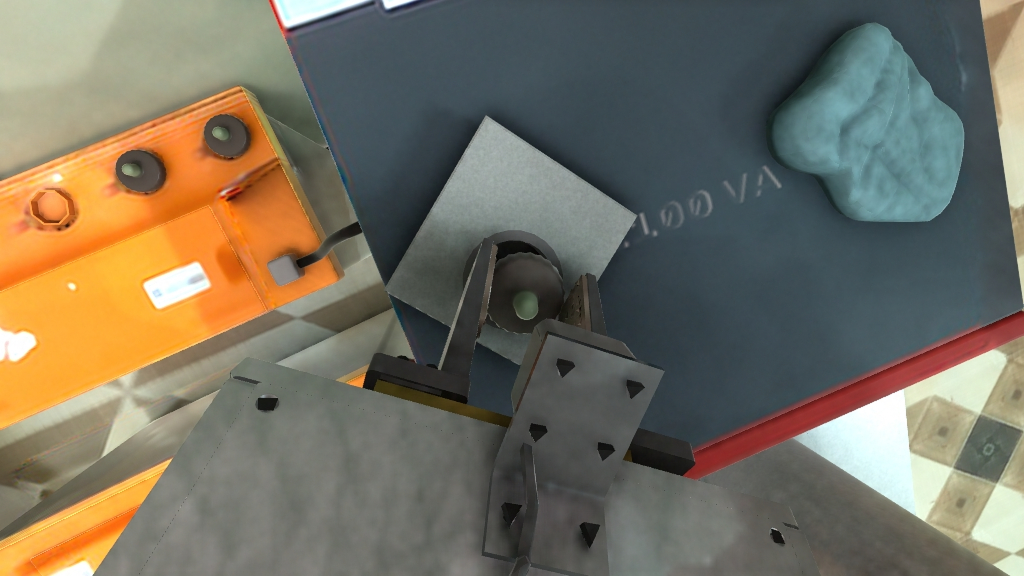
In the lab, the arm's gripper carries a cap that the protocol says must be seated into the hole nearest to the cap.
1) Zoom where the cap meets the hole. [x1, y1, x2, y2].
[380, 180, 580, 380]
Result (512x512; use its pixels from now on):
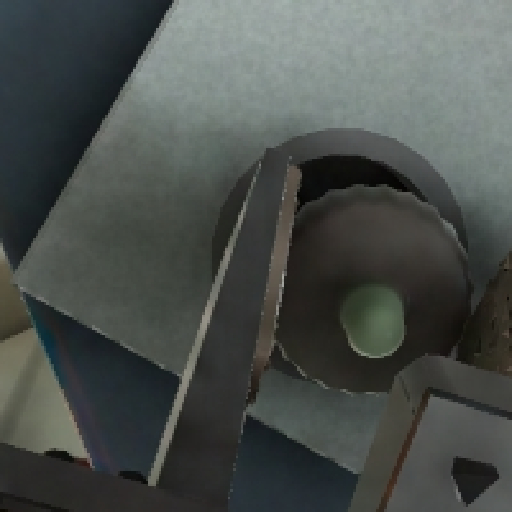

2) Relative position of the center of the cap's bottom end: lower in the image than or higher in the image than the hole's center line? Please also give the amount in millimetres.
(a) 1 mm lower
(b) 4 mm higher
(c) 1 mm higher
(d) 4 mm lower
d

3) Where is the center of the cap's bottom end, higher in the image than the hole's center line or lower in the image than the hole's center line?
Lower

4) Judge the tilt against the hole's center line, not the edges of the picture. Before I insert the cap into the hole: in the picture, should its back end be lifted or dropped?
Lifted

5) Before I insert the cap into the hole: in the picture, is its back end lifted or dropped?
Dropped

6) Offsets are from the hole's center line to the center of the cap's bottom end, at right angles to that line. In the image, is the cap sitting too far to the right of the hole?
Yes
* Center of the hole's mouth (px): (341,258)
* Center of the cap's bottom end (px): (365,282)
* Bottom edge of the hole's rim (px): (341,361)
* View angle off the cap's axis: 20 degrees
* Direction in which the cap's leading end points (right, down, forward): [-0.05, -0.34, 0.94]

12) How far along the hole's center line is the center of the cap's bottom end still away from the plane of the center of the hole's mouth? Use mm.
Unclear from nearly end-on: probably 0 to 16 mm. A side view would help.
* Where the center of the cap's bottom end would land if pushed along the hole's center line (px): (361,278)
